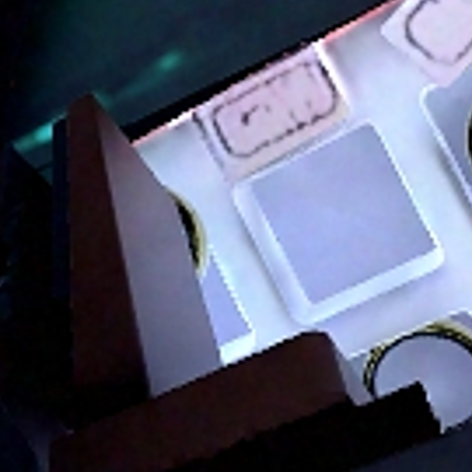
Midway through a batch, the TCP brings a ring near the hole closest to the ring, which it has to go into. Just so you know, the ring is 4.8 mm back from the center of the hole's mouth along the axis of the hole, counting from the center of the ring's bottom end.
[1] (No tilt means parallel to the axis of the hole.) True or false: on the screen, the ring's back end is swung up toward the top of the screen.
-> True
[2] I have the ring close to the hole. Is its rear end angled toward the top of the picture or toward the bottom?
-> Top
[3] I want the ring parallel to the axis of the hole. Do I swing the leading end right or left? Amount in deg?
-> 0°
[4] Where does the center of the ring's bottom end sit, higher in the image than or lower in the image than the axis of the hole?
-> higher
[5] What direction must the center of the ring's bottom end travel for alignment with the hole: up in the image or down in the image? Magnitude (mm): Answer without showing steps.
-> 11.5 mm down
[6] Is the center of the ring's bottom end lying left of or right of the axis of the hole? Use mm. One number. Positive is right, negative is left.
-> -1.0
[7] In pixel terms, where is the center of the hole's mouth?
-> (160, 307)
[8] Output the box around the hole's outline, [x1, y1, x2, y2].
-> [67, 209, 258, 402]
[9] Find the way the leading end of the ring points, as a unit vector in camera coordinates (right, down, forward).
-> [0.27, 0.09, 0.96]
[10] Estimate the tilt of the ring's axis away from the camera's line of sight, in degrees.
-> 19
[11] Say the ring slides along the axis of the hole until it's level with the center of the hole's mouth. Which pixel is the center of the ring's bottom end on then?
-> (154, 245)
